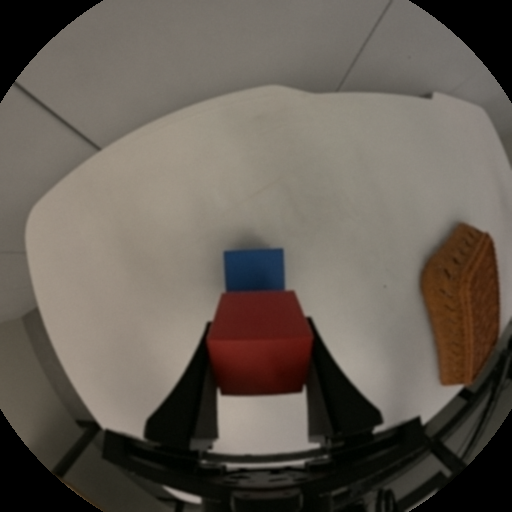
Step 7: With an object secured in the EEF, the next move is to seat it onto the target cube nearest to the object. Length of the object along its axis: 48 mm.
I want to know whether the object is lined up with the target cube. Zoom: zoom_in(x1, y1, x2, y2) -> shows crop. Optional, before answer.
zoom_in(130, 230, 320, 420)
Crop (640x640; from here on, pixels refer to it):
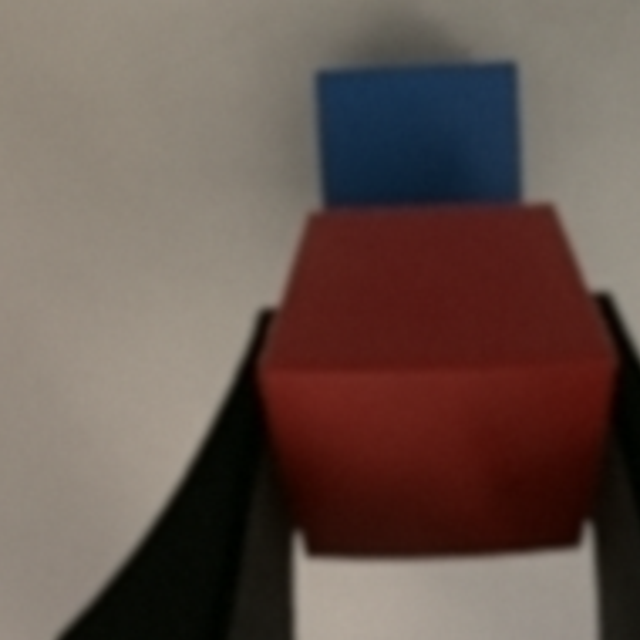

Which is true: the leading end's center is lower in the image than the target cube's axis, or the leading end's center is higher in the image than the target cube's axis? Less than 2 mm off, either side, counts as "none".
lower

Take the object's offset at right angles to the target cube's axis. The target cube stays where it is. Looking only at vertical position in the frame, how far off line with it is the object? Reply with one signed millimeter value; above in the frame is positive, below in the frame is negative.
-25.7 mm

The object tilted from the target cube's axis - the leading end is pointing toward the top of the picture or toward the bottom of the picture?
up
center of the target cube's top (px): (421, 167)
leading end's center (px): (434, 304)
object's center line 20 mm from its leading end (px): (437, 365)

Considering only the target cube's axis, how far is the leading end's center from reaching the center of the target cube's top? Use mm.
Can't tell exactly when looking along the axis: roughly 11 to 28 mm. A side view would settle it.
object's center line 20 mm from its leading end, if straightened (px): (442, 337)
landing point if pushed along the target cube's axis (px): (427, 272)
